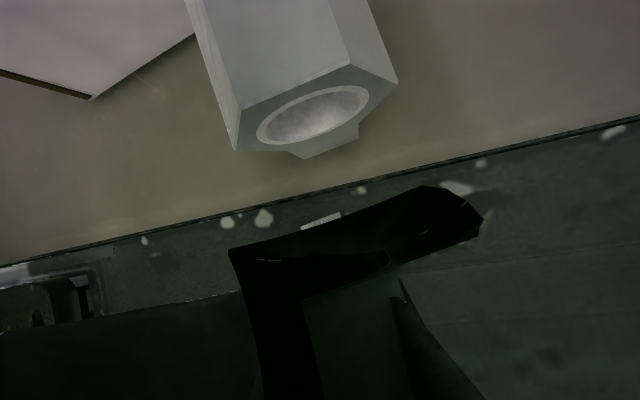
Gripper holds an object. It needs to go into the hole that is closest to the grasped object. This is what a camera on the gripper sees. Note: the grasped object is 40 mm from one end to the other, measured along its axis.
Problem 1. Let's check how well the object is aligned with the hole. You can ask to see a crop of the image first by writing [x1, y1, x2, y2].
[180, 10, 420, 250]
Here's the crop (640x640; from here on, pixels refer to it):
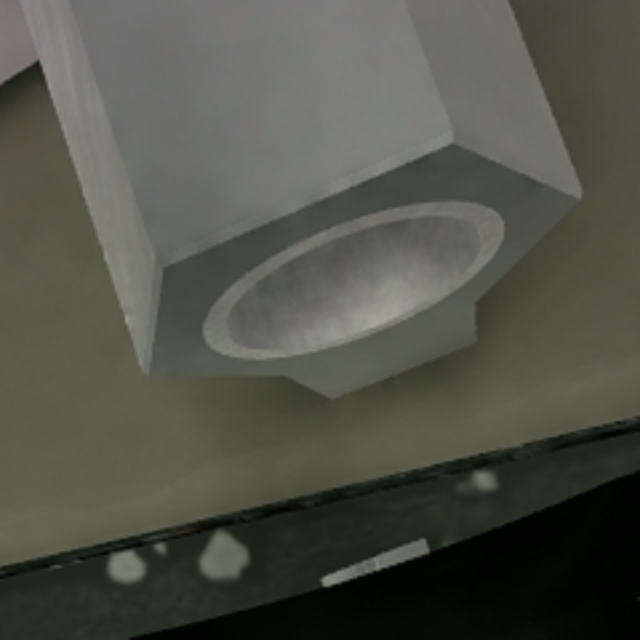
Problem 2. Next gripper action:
Move the object 7 mm to the right and 14 mm nearer to the camera. Then guide it straight in.
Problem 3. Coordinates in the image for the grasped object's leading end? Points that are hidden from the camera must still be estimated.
(372, 558)
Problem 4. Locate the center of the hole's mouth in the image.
(354, 291)
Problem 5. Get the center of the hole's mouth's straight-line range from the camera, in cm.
7.1 cm
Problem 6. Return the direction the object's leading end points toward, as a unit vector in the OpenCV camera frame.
[-0.36, -0.93, 0.08]
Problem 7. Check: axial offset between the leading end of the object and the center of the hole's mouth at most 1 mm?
No
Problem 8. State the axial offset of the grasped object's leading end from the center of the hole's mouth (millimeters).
23 mm
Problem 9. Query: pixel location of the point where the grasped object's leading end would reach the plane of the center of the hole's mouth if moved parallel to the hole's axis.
(303, 359)
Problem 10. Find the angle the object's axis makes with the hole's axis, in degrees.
2 degrees
